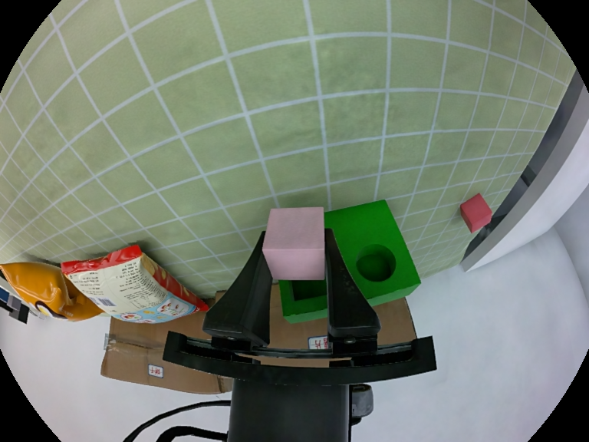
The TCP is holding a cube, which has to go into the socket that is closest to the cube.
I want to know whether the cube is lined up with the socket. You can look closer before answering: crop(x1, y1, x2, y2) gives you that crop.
crop(250, 190, 390, 330)
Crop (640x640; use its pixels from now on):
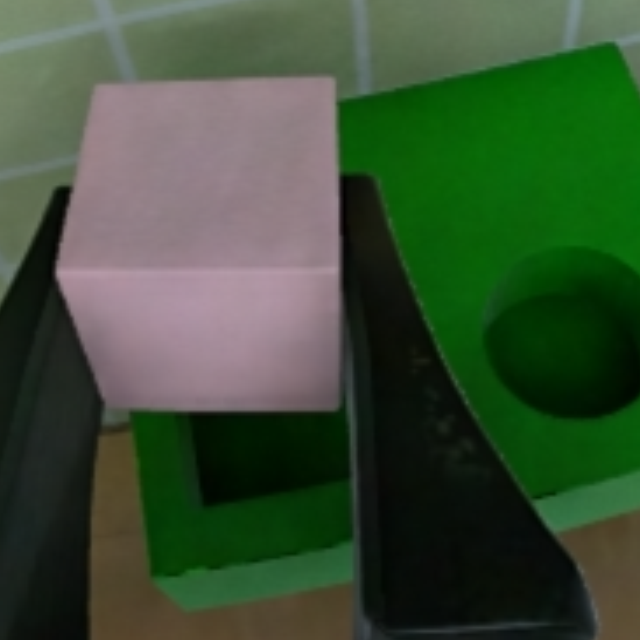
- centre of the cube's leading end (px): [228, 316]
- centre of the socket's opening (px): [271, 399]
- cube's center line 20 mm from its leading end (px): [215, 236]
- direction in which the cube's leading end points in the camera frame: [0.11, 0.70, 0.71]
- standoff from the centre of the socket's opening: 31.9 mm
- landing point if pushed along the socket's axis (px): [252, 388]
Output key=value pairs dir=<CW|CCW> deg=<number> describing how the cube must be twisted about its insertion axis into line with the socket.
dir=CCW deg=10.9
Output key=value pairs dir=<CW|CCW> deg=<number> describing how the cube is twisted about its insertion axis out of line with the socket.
dir=CW deg=10.9
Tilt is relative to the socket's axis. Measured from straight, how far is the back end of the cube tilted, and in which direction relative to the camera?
8.1°, away from the camera
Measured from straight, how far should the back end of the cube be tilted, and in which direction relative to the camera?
8.1°, toward the camera
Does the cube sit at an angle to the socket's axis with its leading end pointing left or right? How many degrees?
5.0° left
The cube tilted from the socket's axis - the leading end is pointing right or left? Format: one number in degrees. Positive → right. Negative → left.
-5.0
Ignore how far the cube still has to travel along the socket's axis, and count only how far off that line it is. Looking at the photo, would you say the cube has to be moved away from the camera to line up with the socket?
No
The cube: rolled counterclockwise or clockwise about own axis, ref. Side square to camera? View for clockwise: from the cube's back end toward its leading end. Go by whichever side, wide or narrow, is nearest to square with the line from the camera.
clockwise
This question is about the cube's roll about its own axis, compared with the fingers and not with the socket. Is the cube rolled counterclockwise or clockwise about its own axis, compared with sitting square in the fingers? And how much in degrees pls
1.0° clockwise
